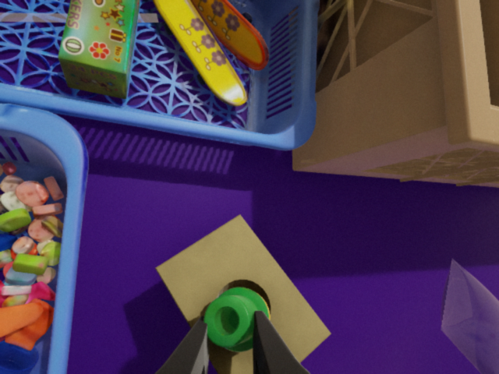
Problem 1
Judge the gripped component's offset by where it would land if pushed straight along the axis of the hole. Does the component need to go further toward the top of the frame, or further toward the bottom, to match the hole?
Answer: Further toward the top
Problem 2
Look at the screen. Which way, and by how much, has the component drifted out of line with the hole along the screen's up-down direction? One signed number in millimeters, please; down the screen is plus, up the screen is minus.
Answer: +4.0 mm
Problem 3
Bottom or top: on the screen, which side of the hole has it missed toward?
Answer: bottom
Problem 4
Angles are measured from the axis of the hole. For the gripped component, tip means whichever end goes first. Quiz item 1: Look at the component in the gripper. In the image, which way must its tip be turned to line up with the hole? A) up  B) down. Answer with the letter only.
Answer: B
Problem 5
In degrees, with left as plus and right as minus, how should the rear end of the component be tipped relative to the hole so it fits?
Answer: -15°
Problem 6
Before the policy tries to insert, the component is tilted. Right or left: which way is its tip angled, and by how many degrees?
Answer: Right, 15 degrees
